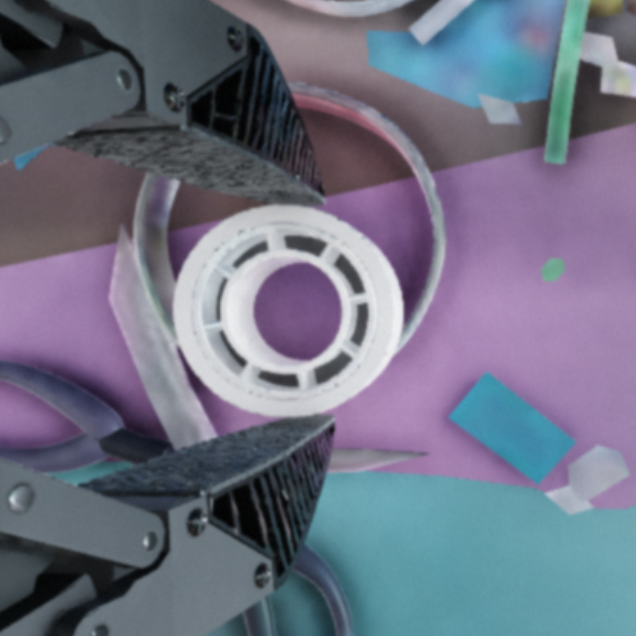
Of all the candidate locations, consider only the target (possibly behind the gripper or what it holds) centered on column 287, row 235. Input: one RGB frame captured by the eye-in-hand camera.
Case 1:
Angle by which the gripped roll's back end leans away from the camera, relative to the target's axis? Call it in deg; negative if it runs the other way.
-5.3
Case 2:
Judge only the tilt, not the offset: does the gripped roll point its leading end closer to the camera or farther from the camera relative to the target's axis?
Farther
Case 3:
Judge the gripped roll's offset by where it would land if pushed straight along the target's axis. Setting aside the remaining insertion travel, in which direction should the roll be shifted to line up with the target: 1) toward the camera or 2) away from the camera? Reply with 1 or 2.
2
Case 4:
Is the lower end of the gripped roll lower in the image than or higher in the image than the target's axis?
Lower
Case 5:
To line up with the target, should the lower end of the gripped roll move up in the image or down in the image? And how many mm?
Up, 20 mm
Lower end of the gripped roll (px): [305, 311]
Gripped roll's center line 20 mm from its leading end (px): [286, 311]
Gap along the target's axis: 9 mm
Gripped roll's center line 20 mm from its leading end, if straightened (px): [278, 311]
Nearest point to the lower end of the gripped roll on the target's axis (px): [276, 232]
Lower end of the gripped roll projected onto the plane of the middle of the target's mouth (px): [315, 311]
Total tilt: 5.4 deg
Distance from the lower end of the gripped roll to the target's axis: 22 mm
